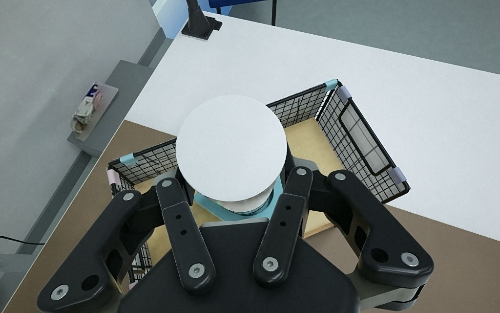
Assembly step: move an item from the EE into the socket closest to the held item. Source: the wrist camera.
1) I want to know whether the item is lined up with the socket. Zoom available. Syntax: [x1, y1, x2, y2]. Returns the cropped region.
[150, 10, 370, 230]
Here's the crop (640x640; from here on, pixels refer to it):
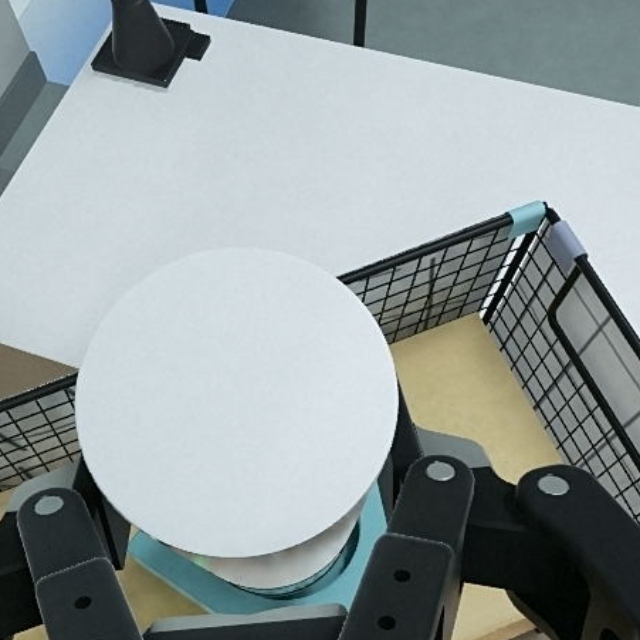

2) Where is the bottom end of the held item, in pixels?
(273, 518)

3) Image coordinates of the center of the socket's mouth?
(283, 522)

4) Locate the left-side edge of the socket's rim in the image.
(208, 539)

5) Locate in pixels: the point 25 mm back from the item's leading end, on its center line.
(270, 510)

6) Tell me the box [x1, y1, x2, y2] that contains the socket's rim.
[207, 450, 360, 600]

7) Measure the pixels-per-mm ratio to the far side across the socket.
2.3

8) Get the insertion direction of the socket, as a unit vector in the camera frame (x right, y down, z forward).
[0.04, 0.38, 0.92]

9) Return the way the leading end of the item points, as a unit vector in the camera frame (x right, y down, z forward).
[0.01, 0.24, 0.97]

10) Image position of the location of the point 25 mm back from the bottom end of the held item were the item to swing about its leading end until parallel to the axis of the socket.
(268, 500)

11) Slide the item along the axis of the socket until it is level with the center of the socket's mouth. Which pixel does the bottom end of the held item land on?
(274, 525)

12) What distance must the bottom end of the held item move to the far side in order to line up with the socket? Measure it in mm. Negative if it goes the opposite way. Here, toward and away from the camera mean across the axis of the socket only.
0.4

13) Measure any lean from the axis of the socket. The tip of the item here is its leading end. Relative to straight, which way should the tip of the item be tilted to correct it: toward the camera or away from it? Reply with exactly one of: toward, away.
toward

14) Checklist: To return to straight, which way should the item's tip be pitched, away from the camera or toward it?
The tip should be pitched 9° toward the camera.

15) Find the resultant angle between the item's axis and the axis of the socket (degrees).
9
